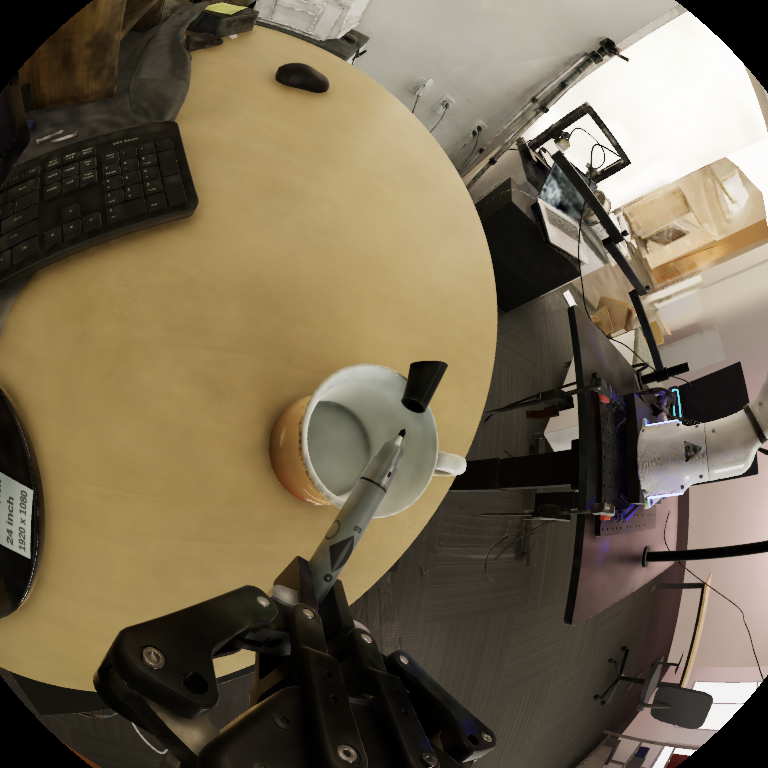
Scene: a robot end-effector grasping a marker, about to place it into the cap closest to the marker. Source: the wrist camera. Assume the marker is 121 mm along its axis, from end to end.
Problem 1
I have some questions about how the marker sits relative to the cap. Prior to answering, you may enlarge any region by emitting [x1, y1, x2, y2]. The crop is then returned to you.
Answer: [350, 370, 470, 490]
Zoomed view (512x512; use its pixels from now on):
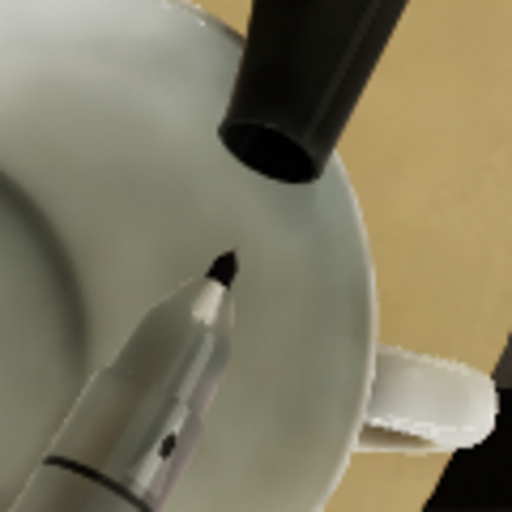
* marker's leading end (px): [236, 246]
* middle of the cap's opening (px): [269, 152]
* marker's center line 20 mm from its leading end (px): [164, 376]
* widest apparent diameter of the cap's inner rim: 99 px
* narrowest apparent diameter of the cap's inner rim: 45 px
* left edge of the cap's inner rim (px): [225, 130]
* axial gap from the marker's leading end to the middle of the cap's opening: 21.0 mm
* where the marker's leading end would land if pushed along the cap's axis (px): [301, 117]
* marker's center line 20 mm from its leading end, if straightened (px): [168, 381]

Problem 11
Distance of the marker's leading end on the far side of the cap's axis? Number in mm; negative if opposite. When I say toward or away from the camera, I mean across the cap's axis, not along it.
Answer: -13.1

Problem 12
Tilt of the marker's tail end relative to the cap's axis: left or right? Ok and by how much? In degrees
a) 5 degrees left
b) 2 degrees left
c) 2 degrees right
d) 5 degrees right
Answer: b

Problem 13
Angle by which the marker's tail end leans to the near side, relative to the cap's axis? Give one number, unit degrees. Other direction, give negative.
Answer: +2
